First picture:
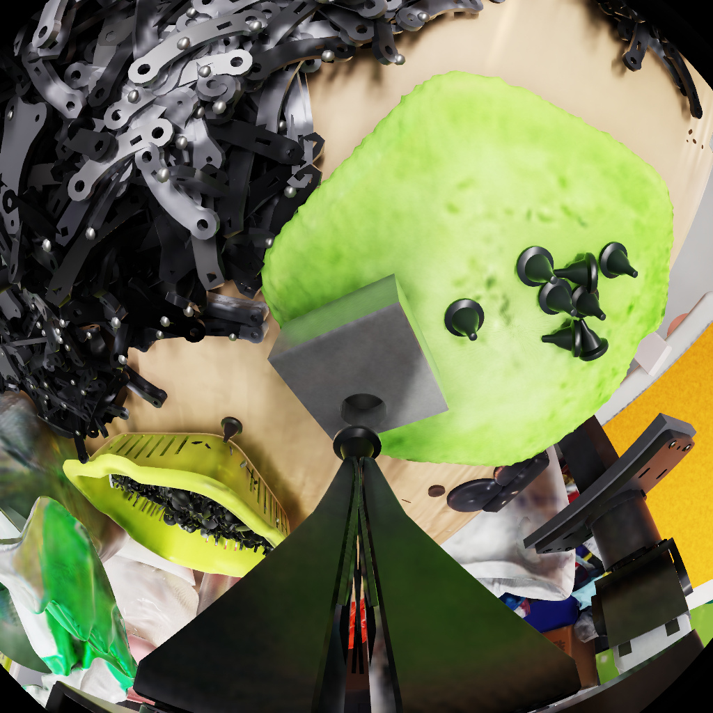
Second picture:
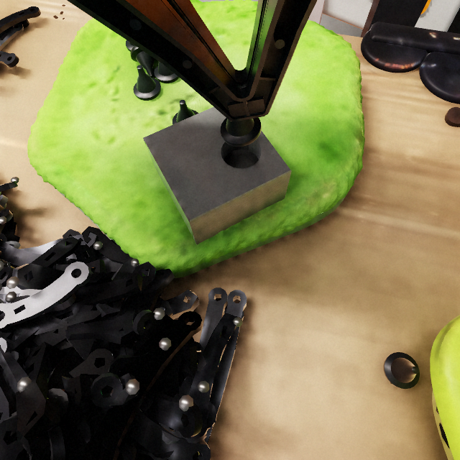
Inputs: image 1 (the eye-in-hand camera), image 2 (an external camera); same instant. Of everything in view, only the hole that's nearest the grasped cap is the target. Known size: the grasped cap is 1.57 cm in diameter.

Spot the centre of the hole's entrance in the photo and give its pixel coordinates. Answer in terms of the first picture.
(363, 411)

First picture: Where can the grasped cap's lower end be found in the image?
(357, 441)

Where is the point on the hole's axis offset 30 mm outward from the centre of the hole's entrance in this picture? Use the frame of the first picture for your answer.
(360, 480)

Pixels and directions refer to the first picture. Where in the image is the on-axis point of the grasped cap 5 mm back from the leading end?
(357, 452)

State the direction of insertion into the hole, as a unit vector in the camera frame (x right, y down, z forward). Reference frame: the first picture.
[0.04, -0.57, 0.82]

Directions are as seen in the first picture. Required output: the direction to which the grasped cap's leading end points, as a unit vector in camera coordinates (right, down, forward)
[0.03, -0.43, 0.90]

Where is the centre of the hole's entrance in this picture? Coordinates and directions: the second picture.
(241, 151)

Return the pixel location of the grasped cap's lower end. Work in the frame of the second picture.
(241, 131)

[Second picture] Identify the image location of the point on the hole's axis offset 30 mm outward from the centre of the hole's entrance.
(241, 98)

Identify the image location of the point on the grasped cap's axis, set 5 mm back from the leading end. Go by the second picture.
(239, 122)

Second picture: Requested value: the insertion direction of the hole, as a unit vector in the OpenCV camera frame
[0.03, 0.40, 0.92]

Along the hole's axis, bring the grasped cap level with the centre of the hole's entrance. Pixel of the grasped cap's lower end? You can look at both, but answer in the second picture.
(241, 154)

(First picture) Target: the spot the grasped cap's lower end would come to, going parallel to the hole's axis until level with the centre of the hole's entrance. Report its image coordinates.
(359, 411)

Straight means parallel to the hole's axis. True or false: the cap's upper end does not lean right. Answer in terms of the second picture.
true

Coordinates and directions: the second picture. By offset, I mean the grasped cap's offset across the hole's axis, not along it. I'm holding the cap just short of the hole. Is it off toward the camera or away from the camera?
It's off toward the camera.

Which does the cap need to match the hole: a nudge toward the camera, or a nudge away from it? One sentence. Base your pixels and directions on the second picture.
It needs a nudge away from the camera.

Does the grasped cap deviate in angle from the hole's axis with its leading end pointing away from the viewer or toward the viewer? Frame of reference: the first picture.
Away

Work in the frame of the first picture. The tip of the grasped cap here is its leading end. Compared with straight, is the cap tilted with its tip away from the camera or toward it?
It's tilted with its tip away from the camera.

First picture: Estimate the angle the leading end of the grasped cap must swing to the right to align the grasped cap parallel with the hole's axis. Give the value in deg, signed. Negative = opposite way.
1
